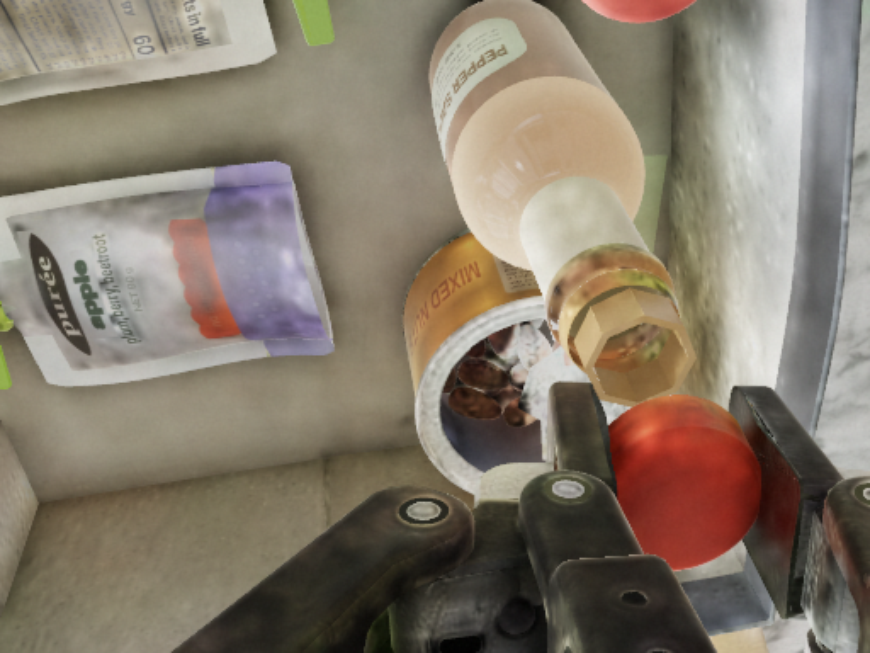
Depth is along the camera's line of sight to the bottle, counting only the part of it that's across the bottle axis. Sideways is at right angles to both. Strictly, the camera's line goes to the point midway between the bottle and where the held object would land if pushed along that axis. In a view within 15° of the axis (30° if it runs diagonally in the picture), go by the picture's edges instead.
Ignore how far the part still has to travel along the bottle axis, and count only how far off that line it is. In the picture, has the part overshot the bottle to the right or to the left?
It has overshot to the left.
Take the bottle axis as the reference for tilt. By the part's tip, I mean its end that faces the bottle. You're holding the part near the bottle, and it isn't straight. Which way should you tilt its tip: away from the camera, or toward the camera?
toward
